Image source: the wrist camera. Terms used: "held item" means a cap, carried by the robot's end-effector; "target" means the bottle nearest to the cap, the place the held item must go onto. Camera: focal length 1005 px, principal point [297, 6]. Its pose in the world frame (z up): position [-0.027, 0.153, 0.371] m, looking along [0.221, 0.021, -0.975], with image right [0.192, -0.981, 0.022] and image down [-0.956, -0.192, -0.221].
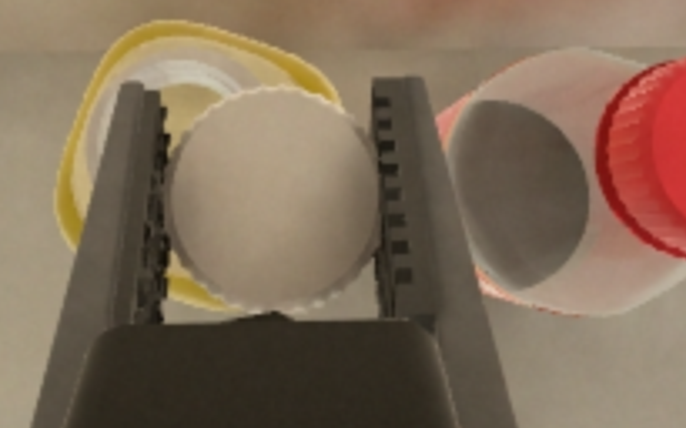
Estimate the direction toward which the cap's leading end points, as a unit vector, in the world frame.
[-0.09, -0.03, -1.00]
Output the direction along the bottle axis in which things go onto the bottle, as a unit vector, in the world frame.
[0.00, 0.00, -1.00]
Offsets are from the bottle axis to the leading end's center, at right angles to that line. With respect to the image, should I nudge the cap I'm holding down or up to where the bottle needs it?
up
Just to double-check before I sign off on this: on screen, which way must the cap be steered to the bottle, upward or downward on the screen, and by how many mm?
Upward, 11 mm
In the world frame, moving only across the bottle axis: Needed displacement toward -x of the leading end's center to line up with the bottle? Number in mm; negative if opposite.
-8
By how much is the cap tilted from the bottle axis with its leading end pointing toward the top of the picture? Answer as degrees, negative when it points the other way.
-5
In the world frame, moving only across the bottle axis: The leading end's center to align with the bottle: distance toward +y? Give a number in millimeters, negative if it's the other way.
17
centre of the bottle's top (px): [178, 138]
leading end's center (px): [275, 207]
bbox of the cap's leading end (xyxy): [171, 105, 379, 316]
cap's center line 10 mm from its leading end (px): [274, 199]
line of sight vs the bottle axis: 8°
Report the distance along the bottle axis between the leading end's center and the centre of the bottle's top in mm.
Unclear from nearly end-on: roughly 0 to 14 mm. A side view would settle it.
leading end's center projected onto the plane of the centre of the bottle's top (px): [275, 209]
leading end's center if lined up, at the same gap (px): [171, 131]
